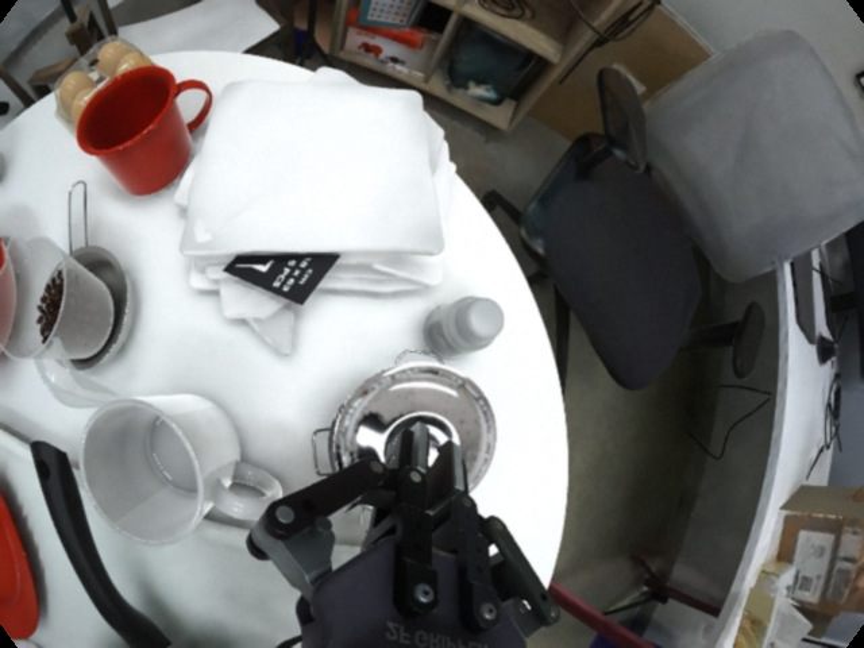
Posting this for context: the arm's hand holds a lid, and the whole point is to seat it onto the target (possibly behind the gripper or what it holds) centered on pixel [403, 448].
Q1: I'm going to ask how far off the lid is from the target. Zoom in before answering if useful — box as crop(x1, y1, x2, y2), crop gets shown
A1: crop(280, 260, 560, 540)
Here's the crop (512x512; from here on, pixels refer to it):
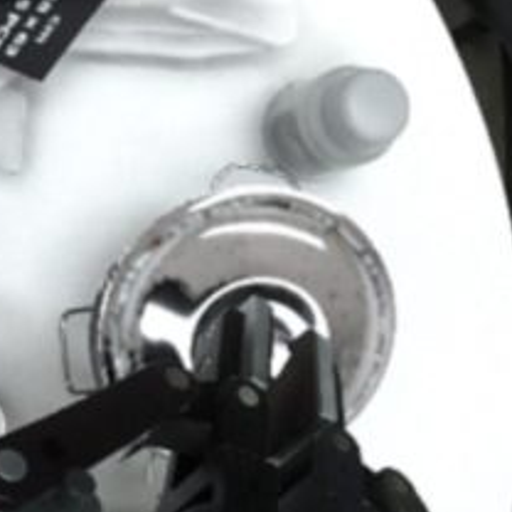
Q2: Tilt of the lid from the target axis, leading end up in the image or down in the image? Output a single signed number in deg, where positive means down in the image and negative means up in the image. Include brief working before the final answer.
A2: Leading end at (253, 336)
10 mm back along its center line: (259, 346)
If it were straight, that would be at (261, 341)
The difference has a component of 5.4 px down in the image
At about 3.19 px/mm, that's 5.4 / 3.19 = 1.7 mm
Its rear end leans asin(1.7 / 10) = 10° that way, so its leading end points up in the image
Final answer: -10
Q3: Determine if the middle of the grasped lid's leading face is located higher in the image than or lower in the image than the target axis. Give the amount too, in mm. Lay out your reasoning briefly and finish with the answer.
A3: Leading end at (253, 336), target at (226, 343)
Gap along the axis ≈ 34.4 mm
Pushed straight on, it lands at (228, 321)
Its miss has a component of 22.0 px up in the image
Scale that way ≈ 2.65 px/mm
Offset = 22.0 / 2.65 = 8.3 mm
Final answer: 8.3 mm higher
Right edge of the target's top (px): (352, 336)
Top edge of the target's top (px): (226, 207)
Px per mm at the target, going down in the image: 2.6
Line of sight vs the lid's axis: 22°
